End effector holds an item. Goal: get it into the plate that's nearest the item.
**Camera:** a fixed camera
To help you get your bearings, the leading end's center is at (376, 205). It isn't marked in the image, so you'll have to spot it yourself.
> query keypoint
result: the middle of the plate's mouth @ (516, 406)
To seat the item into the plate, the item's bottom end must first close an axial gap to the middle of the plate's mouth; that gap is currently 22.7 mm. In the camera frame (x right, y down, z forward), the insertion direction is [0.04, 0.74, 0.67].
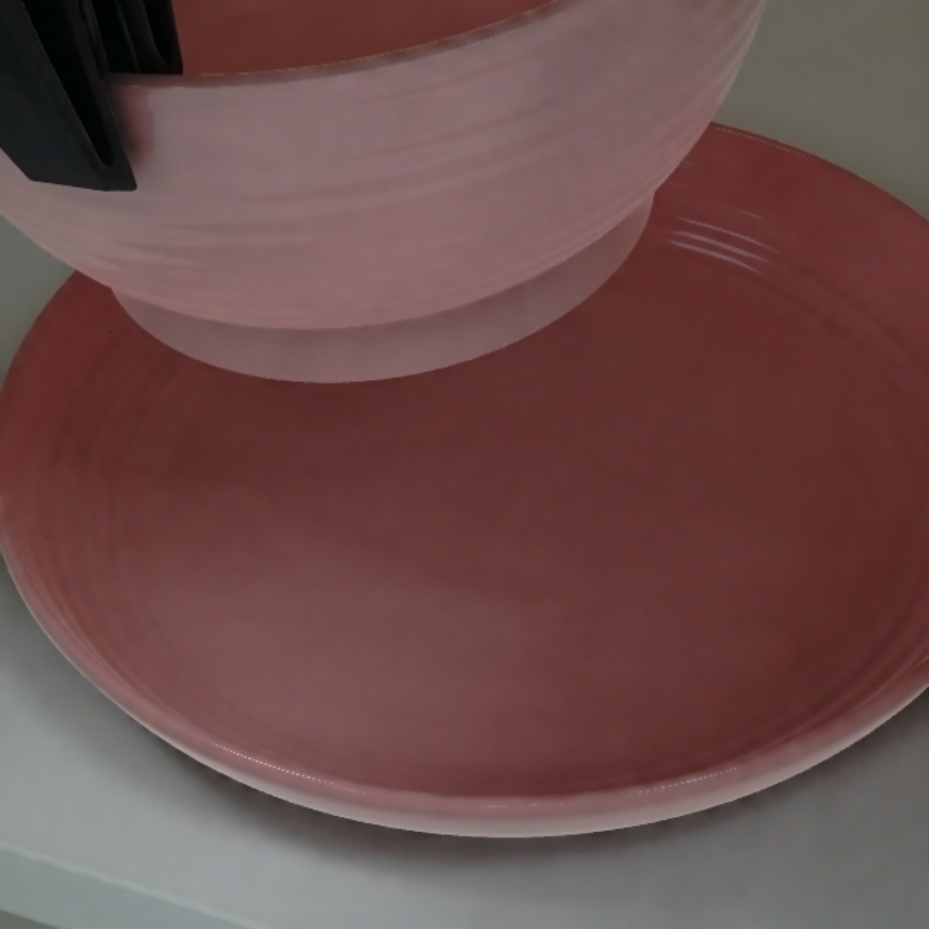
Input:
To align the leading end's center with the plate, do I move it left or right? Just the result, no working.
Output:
Right
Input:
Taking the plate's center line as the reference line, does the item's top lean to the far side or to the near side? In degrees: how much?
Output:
Far side, 1 degree
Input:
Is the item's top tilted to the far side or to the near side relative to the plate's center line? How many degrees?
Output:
Far side, 1 degree
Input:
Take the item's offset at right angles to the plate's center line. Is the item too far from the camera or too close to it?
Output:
Too far from the camera, by 25.9 mm.
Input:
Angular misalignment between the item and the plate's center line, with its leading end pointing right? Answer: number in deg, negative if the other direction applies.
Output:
5
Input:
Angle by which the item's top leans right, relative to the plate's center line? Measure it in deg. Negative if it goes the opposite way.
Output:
-5
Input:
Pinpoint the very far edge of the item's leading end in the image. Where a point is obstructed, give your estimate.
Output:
(373, 51)
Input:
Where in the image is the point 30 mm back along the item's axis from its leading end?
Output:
(349, 52)
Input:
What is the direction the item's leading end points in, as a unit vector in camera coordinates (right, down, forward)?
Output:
[0.12, 0.74, 0.66]
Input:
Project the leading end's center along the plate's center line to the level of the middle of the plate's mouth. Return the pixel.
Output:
(384, 313)
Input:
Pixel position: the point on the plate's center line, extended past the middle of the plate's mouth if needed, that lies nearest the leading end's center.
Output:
(512, 297)
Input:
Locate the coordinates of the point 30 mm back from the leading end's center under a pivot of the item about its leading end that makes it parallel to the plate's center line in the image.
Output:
(365, 52)
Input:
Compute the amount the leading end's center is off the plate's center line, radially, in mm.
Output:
33.4 mm
